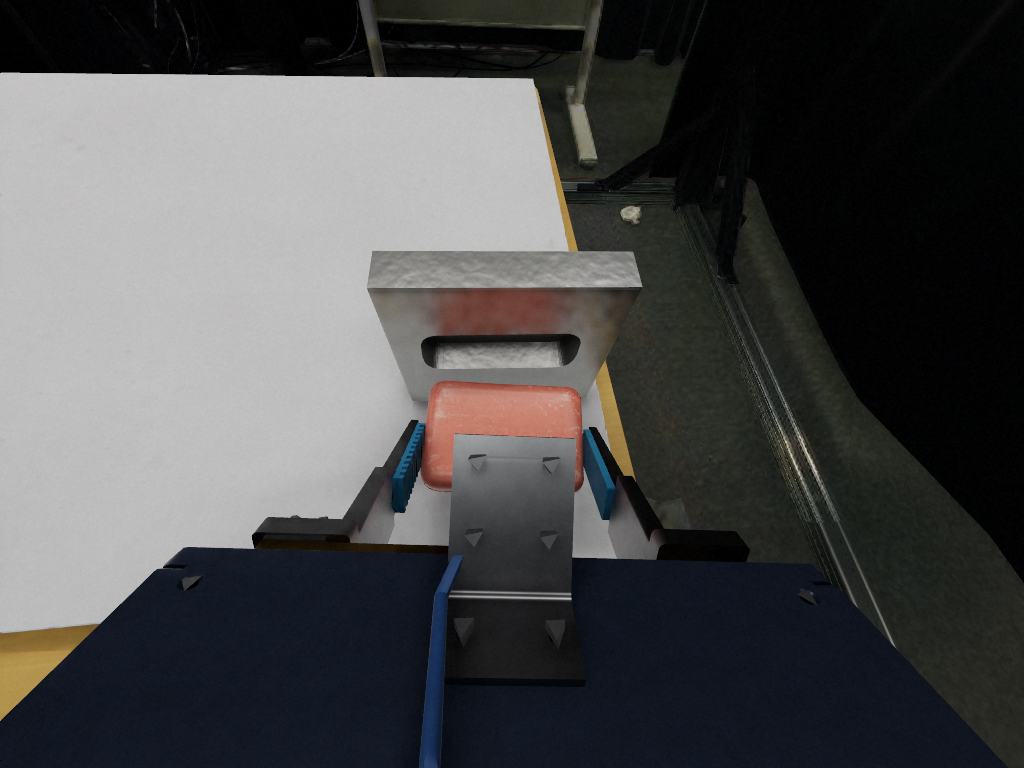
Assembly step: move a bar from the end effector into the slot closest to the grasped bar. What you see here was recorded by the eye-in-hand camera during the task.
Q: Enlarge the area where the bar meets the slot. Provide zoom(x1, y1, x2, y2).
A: zoom(380, 210, 660, 490)
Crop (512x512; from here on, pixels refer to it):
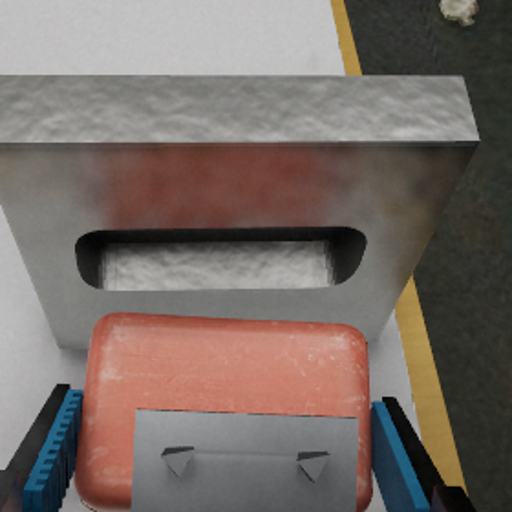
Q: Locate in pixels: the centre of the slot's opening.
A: (221, 260)
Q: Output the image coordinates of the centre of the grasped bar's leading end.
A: (229, 326)
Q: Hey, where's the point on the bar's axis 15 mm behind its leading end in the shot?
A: (227, 374)
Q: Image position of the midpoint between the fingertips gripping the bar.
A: (226, 419)
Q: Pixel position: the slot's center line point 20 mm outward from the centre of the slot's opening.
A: (224, 322)
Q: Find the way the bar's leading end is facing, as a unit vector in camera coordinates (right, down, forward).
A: [0.03, -0.92, 0.38]
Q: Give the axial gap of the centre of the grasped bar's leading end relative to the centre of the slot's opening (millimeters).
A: 15
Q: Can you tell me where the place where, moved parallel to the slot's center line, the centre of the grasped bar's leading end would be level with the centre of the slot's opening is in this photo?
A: (227, 282)
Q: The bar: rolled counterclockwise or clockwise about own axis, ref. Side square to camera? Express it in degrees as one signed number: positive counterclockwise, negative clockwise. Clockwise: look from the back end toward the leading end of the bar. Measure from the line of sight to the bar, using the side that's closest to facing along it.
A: -1
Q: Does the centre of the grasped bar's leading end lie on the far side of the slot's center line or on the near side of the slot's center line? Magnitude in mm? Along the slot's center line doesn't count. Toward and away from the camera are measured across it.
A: 12 mm to the far side
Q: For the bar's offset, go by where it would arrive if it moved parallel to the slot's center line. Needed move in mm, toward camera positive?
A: 12 mm
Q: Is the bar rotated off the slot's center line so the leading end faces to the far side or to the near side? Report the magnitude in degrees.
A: 5 degrees to the near side
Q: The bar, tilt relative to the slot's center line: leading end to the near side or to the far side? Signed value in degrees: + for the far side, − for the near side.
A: -5
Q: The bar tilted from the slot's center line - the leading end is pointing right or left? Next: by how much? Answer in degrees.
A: 5 degrees right
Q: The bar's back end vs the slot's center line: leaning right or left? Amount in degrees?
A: 5 degrees left
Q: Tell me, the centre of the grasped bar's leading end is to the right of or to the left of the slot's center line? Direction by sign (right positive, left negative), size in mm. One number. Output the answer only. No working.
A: 1
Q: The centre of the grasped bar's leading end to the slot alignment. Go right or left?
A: Left
